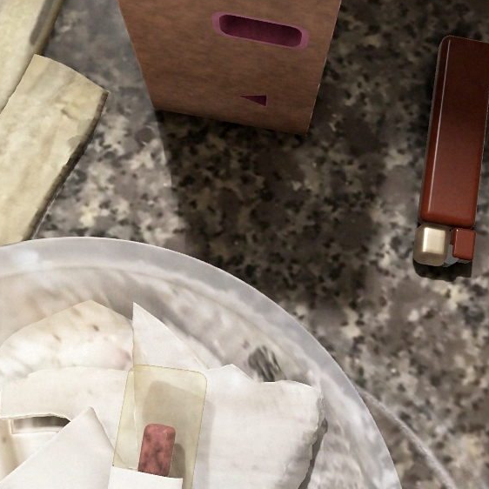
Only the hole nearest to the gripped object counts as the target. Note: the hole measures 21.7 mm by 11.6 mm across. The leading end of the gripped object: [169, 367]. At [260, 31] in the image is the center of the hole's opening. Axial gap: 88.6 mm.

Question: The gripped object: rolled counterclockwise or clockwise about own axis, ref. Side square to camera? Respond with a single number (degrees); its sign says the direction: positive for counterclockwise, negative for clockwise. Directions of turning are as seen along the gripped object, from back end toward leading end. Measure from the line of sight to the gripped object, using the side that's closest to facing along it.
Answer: 33
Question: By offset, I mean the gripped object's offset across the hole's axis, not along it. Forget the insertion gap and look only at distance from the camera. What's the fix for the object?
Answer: Move it toward the camera.
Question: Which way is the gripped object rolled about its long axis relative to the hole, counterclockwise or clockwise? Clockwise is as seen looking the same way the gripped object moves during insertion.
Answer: counterclockwise
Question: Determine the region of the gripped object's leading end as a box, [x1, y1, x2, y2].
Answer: [131, 362, 206, 372]
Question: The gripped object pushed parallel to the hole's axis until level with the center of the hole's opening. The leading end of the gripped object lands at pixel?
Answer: [230, 46]
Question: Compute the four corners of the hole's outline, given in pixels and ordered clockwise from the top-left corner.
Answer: [218, 12], [303, 28], [299, 48], [220, 33]
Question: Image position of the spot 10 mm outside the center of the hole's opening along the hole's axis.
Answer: [254, 66]
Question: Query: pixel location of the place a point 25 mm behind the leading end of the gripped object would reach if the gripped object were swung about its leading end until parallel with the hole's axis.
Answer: [149, 469]
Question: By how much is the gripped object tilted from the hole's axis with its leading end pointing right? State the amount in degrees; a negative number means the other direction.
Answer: -2
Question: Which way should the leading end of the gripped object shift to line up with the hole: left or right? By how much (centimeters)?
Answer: right, 0.72 cm
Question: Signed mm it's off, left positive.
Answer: 7.2 mm
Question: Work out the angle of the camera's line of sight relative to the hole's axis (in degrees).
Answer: 64 degrees
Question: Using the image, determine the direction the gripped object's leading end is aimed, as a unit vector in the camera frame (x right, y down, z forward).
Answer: [0.12, -0.98, 0.18]
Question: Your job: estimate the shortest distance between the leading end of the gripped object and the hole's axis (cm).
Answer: 1.52 cm
